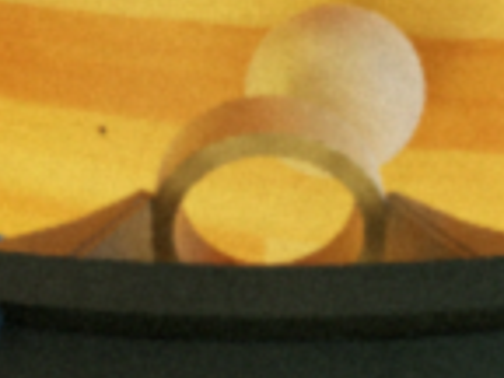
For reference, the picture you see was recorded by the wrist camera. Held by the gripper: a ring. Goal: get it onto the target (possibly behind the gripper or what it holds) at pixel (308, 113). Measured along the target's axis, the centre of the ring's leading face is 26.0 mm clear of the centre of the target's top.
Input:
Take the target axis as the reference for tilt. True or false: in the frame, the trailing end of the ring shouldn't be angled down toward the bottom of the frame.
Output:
True

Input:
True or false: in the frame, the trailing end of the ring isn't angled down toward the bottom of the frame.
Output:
False

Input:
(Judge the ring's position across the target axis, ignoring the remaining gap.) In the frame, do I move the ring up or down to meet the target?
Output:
up

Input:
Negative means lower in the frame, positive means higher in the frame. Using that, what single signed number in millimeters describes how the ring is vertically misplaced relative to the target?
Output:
-8.7 mm
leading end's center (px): (268, 193)
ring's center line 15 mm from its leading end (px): (268, 236)
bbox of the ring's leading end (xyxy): [156, 94, 379, 281]
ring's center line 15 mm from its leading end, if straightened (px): (238, 222)
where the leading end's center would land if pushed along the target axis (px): (309, 152)
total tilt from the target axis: 21 deg
